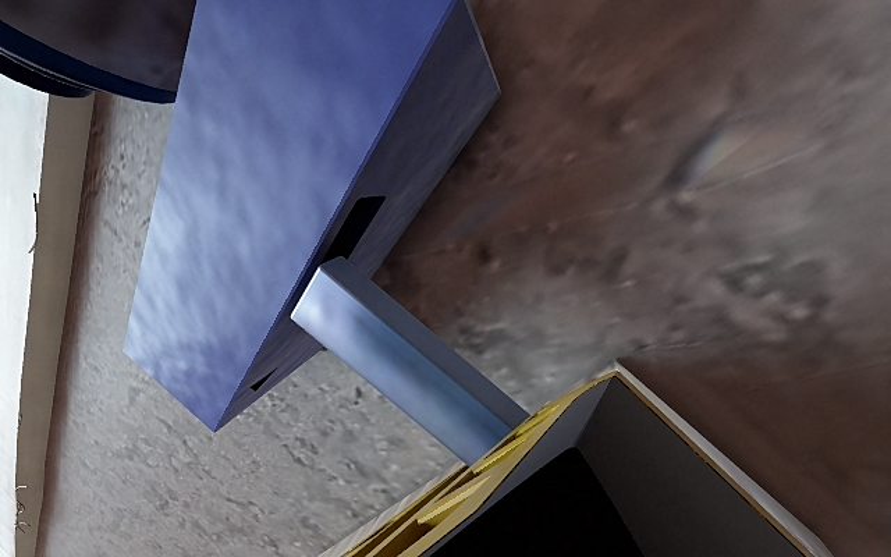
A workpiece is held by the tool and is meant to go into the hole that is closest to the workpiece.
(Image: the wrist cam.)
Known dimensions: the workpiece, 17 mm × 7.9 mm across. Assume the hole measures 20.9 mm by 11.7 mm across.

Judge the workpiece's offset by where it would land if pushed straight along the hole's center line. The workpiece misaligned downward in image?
Yes
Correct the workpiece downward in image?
No
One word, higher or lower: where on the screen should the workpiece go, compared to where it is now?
higher
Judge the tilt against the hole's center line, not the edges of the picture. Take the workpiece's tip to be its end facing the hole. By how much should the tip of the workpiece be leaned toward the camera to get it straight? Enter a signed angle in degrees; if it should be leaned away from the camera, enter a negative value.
-2°
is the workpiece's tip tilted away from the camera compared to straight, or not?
no
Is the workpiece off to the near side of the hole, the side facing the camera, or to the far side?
far
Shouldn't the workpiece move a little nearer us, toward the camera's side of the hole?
Yes
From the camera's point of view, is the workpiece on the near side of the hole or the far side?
The far side.
